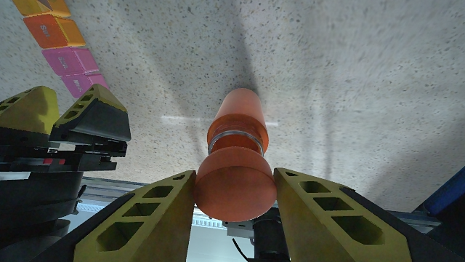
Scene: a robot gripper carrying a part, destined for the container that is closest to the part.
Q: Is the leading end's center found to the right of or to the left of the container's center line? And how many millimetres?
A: 1.2 mm right

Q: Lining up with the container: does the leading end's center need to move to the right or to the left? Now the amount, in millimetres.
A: 1.2 mm left

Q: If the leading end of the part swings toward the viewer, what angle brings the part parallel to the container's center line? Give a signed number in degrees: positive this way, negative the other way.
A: +2

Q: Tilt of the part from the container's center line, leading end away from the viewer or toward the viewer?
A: Away

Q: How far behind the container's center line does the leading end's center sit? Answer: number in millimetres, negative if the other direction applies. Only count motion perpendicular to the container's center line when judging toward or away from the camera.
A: +10.2

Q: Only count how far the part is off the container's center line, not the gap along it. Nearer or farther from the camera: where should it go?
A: nearer
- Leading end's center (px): [234, 175]
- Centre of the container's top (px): [235, 155]
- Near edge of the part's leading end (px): [238, 146]
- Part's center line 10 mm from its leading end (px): [234, 186]
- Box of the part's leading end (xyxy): [199, 146, 269, 198]
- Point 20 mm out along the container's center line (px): [232, 176]
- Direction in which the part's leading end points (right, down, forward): [-0.02, -0.47, 0.88]
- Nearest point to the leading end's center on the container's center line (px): [234, 164]
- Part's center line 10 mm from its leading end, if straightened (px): [233, 187]
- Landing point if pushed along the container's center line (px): [235, 166]
